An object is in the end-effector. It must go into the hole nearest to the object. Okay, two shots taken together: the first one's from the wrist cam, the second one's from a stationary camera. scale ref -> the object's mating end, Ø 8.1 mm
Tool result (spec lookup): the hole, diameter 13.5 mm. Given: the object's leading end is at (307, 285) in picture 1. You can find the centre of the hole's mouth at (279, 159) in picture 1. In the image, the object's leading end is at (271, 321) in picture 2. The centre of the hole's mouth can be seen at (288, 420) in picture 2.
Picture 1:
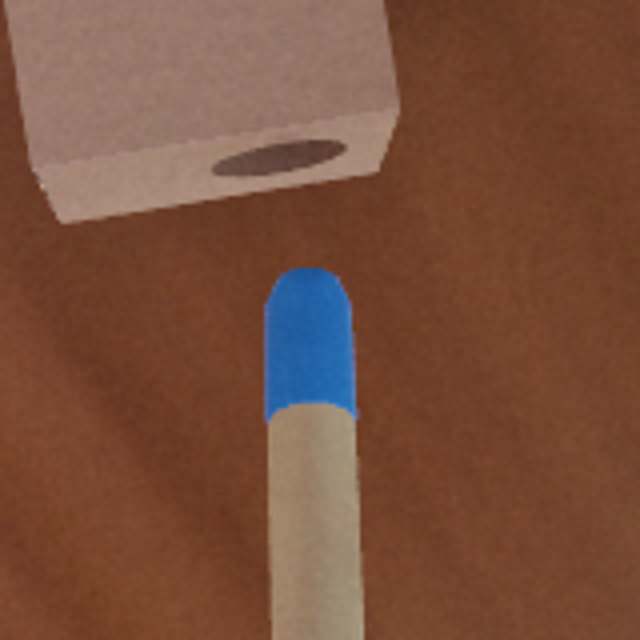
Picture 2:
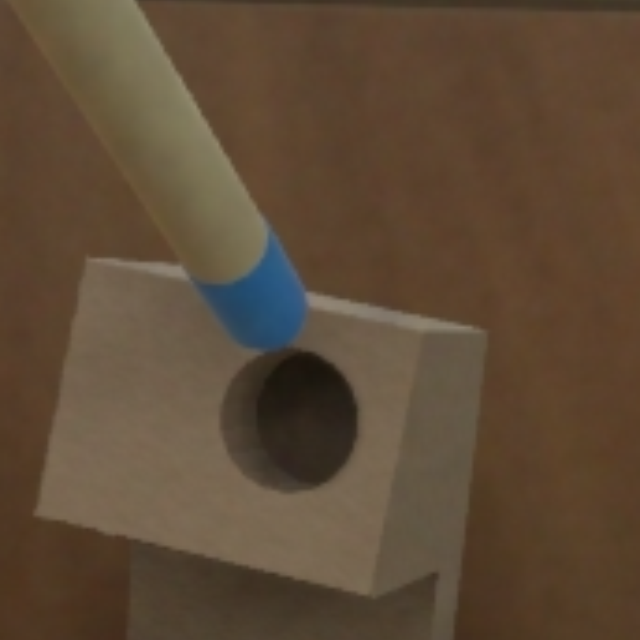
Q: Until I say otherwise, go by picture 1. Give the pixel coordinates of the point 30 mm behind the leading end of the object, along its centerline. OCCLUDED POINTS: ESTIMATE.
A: (316, 583)
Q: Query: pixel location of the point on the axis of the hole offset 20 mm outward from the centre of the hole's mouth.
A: (311, 363)
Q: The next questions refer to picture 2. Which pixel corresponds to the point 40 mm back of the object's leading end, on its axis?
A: (123, 83)
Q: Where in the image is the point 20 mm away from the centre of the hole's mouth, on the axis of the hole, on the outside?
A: (229, 428)
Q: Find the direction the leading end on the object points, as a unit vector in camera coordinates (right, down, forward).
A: [0.29, 0.43, 0.85]
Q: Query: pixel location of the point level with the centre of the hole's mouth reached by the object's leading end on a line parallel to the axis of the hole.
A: (310, 321)
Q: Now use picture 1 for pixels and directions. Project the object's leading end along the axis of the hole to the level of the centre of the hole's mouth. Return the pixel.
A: (283, 136)
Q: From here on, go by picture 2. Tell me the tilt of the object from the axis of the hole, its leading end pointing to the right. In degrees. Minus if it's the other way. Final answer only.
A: 2.5
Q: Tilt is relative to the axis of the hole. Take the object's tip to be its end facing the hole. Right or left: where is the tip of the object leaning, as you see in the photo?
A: right
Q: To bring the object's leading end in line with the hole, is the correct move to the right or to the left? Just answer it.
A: left
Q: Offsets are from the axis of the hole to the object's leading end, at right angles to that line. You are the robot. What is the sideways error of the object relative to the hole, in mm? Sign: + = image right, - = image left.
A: +2.1 mm
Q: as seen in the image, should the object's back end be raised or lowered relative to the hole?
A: it should be lowered.
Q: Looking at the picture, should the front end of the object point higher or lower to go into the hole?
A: higher
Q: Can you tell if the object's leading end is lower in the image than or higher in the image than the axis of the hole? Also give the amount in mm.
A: higher, 9.2 mm
